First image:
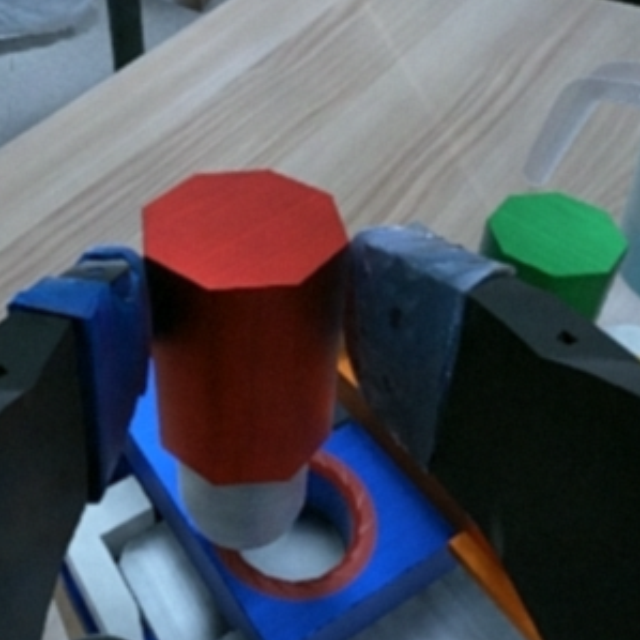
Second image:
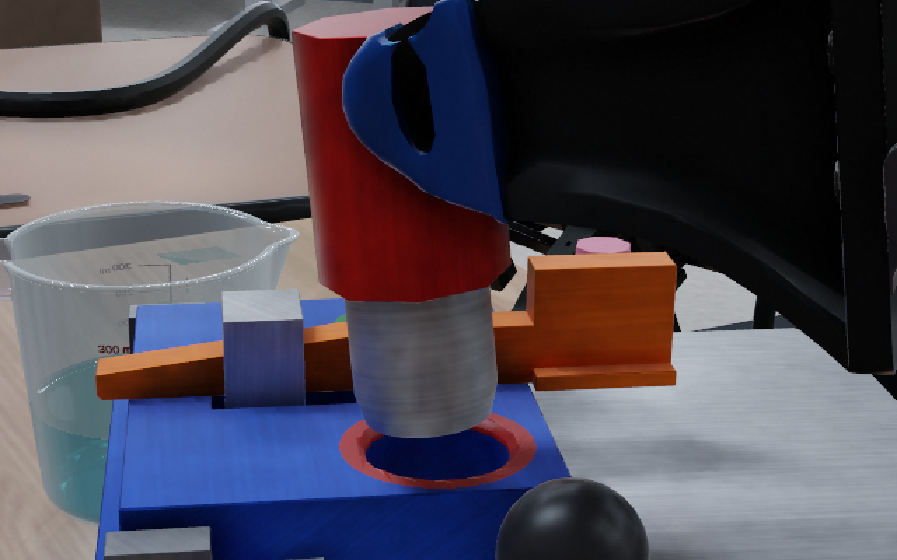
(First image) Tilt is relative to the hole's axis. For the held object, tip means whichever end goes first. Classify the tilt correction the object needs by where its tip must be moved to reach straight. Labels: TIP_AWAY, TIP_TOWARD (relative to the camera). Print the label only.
TIP_AWAY
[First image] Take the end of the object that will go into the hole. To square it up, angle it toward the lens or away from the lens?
Away from the lens
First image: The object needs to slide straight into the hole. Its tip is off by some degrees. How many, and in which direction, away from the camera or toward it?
6 degrees, toward the camera.
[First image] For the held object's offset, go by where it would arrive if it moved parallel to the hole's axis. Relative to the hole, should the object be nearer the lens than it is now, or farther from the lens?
Farther
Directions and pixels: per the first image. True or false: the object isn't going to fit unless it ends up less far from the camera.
False
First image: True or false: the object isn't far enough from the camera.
True
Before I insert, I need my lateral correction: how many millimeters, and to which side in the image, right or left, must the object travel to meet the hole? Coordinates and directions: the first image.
9.3 mm, right
